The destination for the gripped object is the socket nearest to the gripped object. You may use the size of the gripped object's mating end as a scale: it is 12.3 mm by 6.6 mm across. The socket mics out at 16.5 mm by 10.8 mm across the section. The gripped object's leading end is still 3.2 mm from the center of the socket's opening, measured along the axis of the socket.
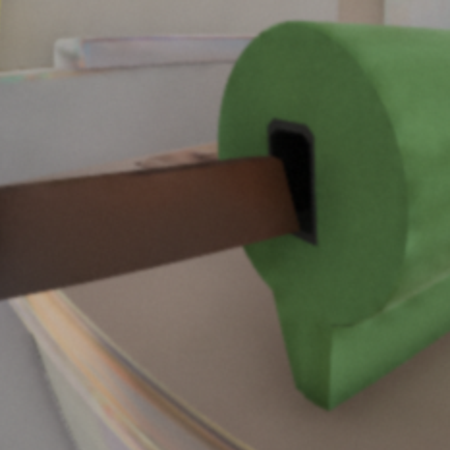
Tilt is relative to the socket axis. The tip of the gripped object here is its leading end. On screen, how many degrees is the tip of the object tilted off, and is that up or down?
2°, down

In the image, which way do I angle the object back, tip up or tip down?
Tip up

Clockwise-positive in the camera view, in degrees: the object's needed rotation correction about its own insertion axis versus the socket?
25°

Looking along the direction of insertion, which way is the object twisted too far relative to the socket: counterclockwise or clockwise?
counterclockwise

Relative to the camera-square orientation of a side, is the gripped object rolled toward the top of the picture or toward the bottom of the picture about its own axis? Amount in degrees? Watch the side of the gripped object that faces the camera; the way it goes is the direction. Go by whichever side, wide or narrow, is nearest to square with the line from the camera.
up, 5 degrees

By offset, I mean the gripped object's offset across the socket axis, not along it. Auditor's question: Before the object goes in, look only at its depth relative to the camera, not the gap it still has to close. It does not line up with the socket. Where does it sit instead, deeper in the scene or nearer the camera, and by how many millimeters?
Nearer the camera, 3.7 mm

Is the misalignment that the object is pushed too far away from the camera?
No

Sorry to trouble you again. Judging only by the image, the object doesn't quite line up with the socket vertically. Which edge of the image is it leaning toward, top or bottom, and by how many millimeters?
Bottom, 1.9 mm

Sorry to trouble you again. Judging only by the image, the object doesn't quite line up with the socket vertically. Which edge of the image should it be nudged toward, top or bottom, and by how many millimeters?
Top, 1.9 mm

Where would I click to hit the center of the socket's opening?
(290, 180)

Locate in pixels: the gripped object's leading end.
(290, 192)

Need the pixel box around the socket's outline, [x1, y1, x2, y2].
[270, 128, 312, 233]

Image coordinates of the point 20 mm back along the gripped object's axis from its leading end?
(172, 215)

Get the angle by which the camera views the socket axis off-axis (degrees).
55 degrees

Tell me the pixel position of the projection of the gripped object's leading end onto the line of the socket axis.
(274, 183)

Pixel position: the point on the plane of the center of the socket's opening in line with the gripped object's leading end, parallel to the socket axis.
(306, 188)
